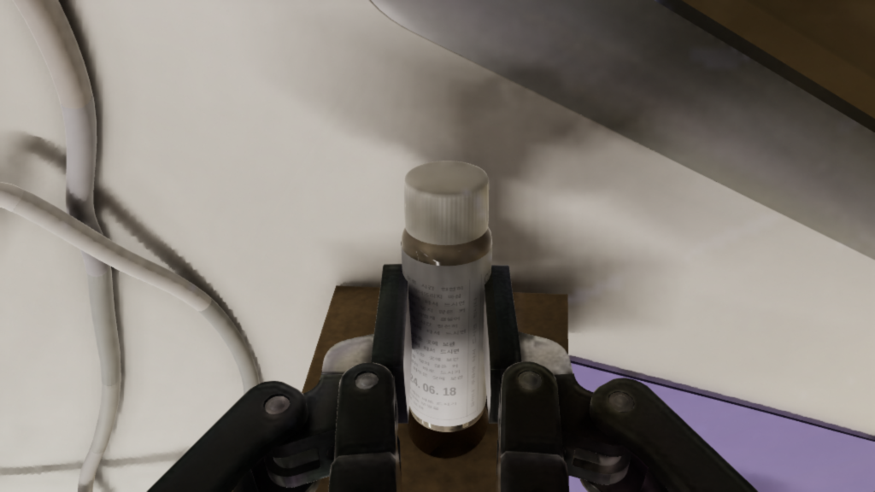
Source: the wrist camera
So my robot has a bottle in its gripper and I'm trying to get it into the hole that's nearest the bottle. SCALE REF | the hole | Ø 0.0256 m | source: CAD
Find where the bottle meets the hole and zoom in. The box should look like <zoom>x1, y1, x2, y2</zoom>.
<zoom>190, 32, 650, 492</zoom>
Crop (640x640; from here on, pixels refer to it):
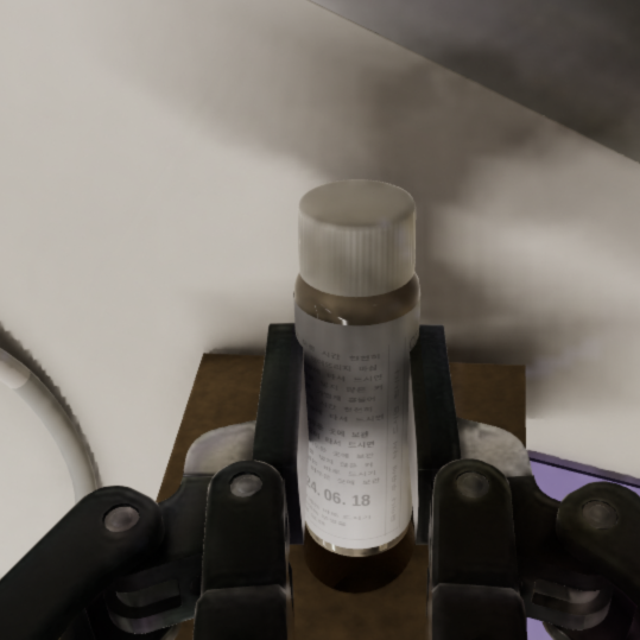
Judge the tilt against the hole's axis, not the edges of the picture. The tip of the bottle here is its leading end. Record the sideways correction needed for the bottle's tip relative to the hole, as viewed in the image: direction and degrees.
Right, 7°
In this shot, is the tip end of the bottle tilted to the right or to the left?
It's tilted to the left.
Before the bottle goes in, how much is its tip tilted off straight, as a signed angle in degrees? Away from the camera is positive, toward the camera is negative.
-14°
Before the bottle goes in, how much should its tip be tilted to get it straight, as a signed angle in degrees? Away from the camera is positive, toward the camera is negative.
+14°
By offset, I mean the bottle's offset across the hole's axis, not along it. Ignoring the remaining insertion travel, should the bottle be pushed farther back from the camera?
No.
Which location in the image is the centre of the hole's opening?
(357,539)
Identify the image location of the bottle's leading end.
(357,520)
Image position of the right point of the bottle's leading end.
(409,515)
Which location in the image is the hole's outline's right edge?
(413,528)
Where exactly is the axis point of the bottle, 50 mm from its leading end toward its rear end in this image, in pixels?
(357,332)
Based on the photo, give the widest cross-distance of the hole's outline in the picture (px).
114 px
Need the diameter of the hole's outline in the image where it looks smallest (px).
102 px
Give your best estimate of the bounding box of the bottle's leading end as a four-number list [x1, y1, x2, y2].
[305, 484, 409, 560]
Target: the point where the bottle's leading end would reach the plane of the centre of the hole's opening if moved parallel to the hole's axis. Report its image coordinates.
(359,531)
